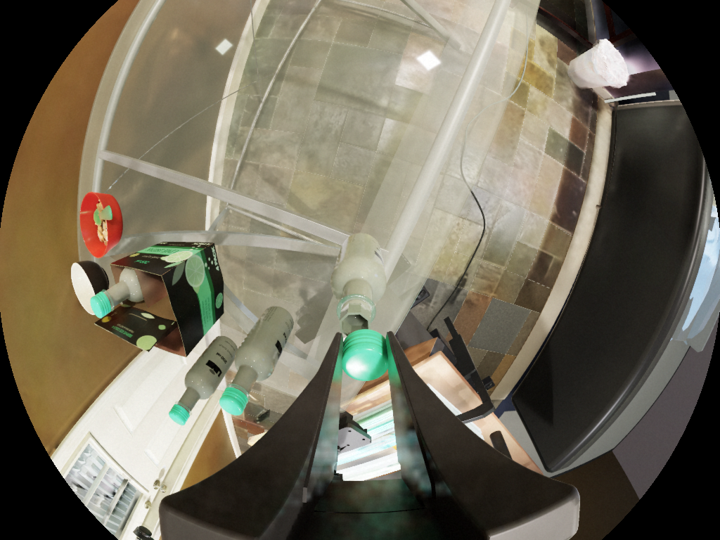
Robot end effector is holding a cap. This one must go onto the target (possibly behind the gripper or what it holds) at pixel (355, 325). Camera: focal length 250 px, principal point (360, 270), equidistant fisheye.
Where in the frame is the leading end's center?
(365, 346)
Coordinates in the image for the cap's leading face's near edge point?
(366, 328)
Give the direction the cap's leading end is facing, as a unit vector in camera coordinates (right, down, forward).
[0.01, -0.37, 0.93]
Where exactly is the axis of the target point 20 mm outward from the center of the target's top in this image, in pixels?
(353, 345)
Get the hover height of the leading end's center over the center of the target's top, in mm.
15.2
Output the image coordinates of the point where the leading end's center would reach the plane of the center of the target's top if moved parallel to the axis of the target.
(365, 332)
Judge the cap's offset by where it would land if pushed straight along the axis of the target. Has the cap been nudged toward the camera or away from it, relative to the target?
Away from it
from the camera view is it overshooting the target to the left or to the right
to the right
